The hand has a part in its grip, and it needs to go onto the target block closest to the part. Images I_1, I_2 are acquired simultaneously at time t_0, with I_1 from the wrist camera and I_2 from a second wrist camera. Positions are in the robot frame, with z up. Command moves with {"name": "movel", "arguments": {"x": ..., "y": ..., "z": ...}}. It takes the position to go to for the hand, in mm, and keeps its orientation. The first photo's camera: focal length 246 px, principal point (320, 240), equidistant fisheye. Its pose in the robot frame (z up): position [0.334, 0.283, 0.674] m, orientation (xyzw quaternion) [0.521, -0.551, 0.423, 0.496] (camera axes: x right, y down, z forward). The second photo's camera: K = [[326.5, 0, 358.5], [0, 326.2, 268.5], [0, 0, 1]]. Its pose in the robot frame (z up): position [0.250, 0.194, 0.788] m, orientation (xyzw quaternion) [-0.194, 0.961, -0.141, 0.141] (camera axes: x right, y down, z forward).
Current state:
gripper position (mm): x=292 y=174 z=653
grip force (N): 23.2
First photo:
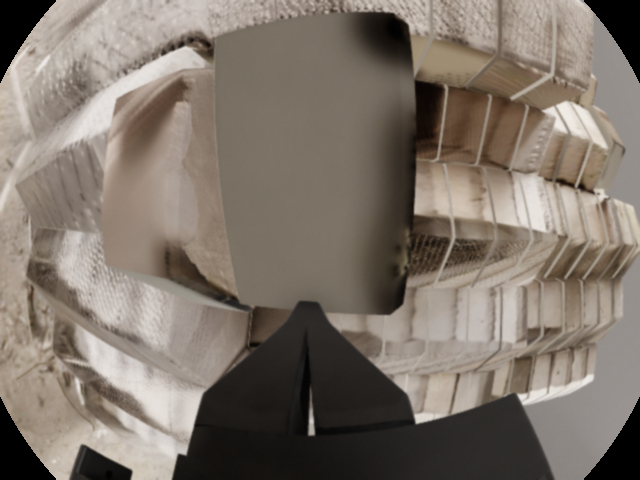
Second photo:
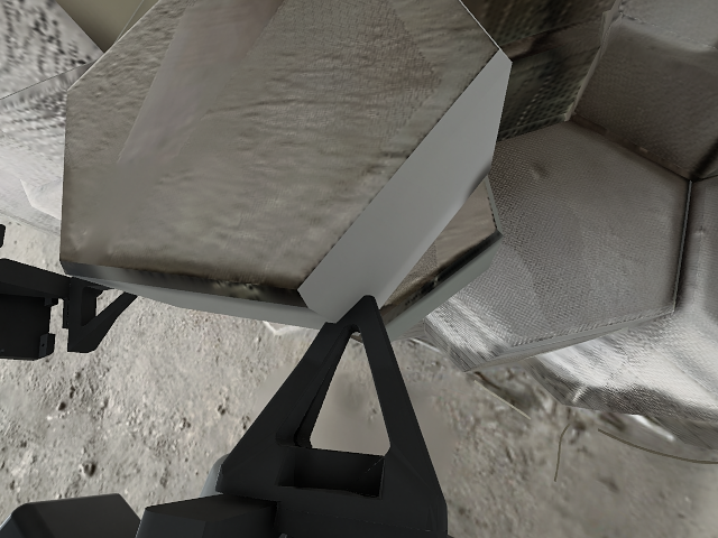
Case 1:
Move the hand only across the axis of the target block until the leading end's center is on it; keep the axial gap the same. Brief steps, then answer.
Now at x=292 y=174 z=653
Move by x=-16 y=-15 z=0
x: 292 - 16 = 276
y: 174 - 15 = 159
z: 653 + 0 = 653
So: {"name": "movel", "arguments": {"x": 276, "y": 159, "z": 653}}
